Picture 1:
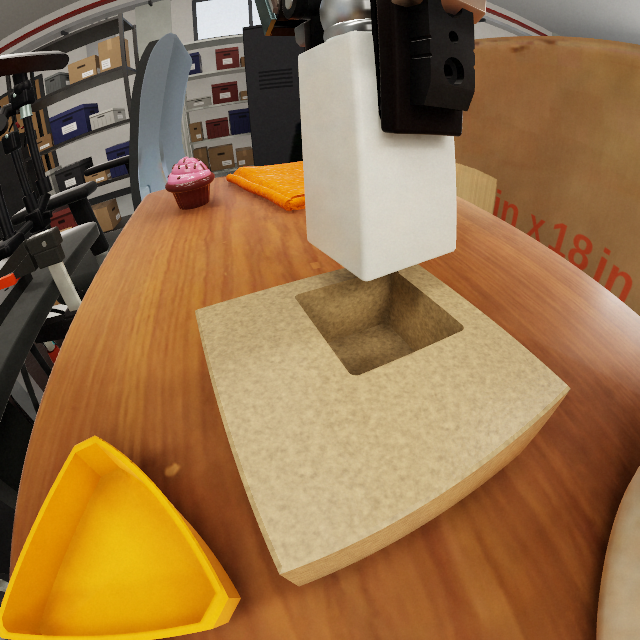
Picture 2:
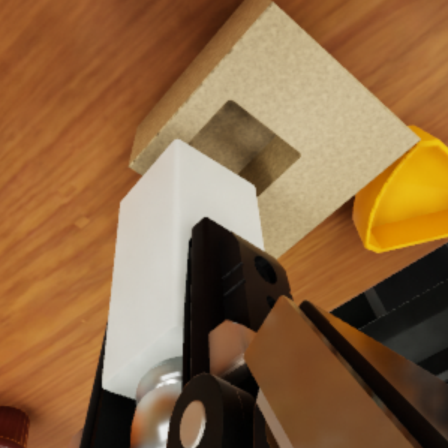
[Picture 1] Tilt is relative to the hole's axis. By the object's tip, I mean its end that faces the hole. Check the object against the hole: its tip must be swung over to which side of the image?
Left
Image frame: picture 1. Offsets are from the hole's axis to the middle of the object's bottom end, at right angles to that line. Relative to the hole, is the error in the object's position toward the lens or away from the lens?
Away from the lens
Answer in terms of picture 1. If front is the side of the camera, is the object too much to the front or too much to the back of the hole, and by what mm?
Too much to the back, 18.7 mm.
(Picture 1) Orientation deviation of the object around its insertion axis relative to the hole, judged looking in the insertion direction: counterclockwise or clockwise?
counterclockwise
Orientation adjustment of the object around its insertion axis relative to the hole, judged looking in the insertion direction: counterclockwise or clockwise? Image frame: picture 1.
clockwise
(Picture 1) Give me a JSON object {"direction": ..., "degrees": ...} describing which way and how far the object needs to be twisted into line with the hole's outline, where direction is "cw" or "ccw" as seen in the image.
{"direction": "cw", "degrees": 2}
